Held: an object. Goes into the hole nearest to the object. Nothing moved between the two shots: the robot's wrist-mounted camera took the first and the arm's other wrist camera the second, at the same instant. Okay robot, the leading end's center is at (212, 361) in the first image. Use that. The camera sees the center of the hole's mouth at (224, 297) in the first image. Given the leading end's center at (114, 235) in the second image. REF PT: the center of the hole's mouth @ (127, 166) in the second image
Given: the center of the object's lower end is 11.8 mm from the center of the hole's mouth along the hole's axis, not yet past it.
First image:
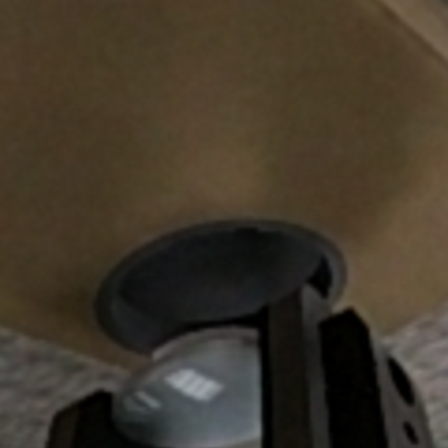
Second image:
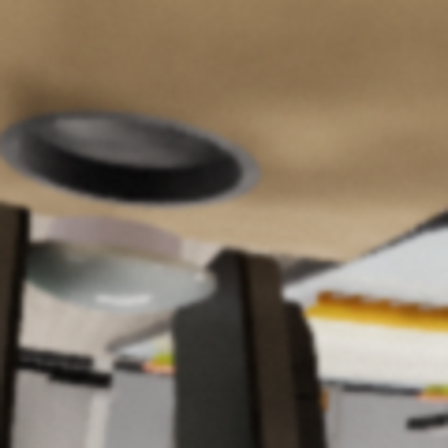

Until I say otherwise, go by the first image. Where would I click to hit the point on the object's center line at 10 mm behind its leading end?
(223, 426)
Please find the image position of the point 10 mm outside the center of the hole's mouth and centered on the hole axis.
(233, 353)
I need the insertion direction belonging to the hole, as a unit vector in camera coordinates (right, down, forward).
[-0.20, -0.73, 0.65]
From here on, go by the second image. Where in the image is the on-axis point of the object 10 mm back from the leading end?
(105, 305)
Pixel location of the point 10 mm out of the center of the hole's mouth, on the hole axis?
(119, 230)
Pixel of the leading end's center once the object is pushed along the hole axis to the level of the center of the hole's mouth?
(124, 156)
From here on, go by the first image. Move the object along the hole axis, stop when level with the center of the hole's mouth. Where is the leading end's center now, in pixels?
(202, 293)
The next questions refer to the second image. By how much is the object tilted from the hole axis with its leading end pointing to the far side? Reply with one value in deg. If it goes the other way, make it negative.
-2
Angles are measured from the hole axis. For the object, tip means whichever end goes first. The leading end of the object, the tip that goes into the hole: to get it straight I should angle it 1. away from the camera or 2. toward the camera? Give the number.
1
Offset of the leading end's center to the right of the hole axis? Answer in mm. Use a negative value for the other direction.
-0.6
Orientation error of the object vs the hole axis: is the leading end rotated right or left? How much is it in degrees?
1 degree right
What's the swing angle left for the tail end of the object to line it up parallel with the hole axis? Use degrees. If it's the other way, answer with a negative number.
-1
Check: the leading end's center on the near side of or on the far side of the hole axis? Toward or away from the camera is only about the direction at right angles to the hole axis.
near side
